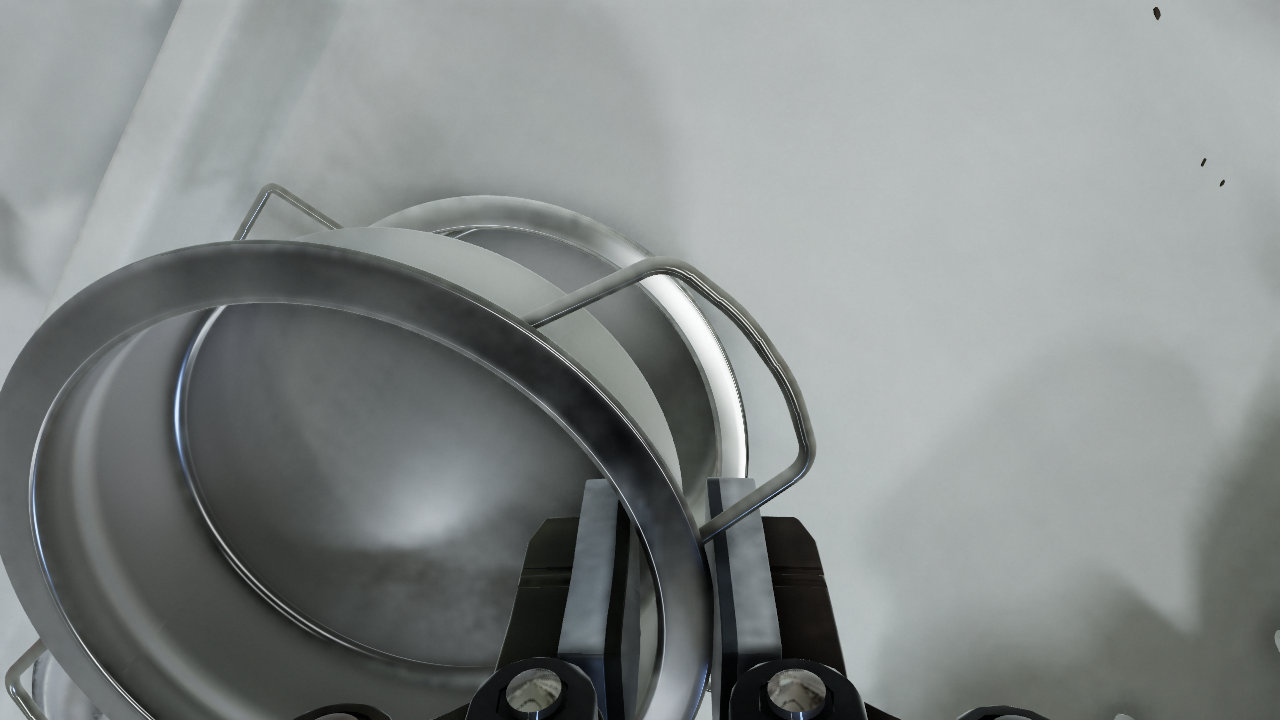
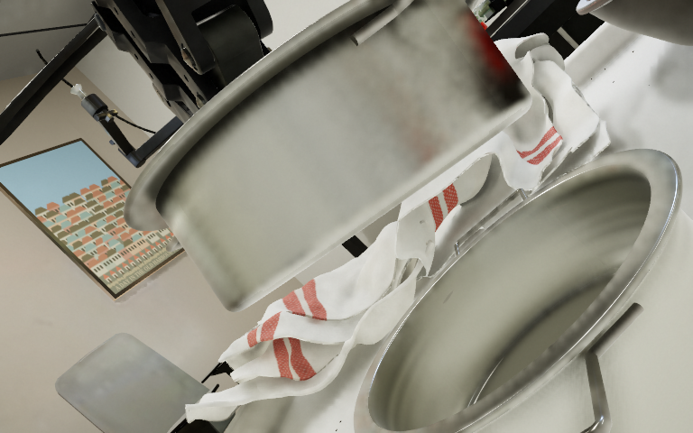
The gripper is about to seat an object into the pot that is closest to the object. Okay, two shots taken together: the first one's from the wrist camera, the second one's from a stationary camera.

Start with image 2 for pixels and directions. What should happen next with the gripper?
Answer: Swing the object's rear end 10° to the left and 4° toward the viewer, pivoting on its leading end. Move the object 6.0 mm to the right and 4.2 mm away from the viewer. Then slide it straight in.
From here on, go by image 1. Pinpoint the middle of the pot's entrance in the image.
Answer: [497, 449]
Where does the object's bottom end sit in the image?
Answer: [421, 477]
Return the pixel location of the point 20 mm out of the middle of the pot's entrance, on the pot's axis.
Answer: [462, 488]
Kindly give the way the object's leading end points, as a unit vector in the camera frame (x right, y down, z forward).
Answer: [0.14, -0.43, 0.89]
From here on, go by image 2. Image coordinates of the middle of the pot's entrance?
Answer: [490, 286]
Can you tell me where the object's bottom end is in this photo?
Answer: [381, 212]
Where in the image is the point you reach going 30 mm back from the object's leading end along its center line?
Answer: [310, 111]
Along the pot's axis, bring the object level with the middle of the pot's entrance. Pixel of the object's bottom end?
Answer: [476, 307]
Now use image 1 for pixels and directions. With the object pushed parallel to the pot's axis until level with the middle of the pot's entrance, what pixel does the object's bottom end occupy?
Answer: [485, 414]
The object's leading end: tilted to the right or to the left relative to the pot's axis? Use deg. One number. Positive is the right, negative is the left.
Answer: 0
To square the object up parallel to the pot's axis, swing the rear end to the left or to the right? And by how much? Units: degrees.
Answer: 0°
